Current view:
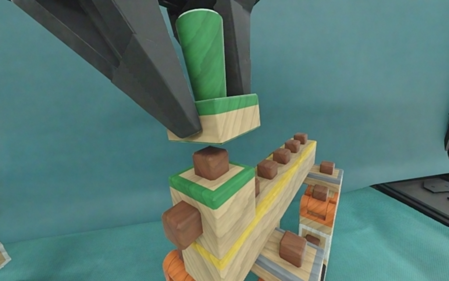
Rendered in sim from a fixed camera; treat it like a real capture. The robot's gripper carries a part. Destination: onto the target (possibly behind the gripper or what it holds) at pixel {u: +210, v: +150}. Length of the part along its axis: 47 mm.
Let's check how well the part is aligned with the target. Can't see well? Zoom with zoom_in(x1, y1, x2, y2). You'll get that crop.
zoom_in(120, 20, 310, 210)
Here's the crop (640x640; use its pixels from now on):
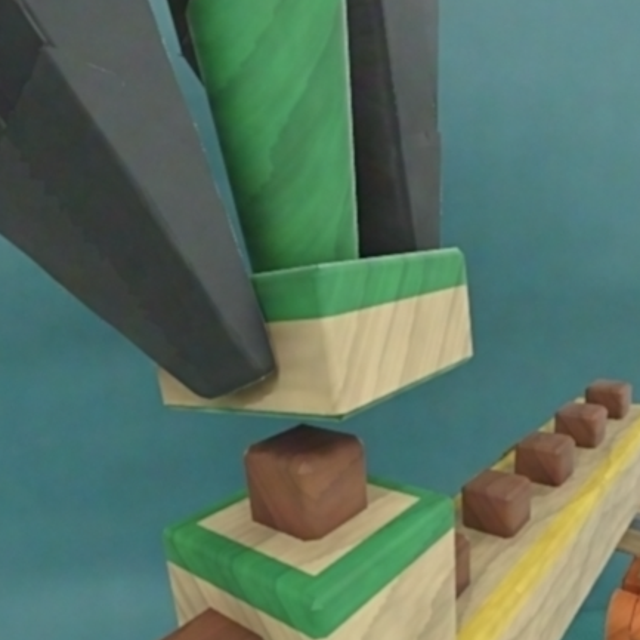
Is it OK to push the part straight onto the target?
No. Tilt the part's top 4° right and 4° to the near side, pivoting on its leading end. Shift the part 4 mm left and 1 mm to the near side. Then push it straight on.
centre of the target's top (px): (302, 439)
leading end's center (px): (323, 384)
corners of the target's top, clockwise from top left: (239, 446), (301, 420), (365, 433), (304, 464)
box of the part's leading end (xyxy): [161, 360, 476, 425]
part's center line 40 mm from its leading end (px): (274, 67)
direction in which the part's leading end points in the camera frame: [0.14, 0.96, 0.24]
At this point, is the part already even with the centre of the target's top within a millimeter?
no
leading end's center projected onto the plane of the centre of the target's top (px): (327, 436)
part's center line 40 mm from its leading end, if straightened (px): (294, 58)
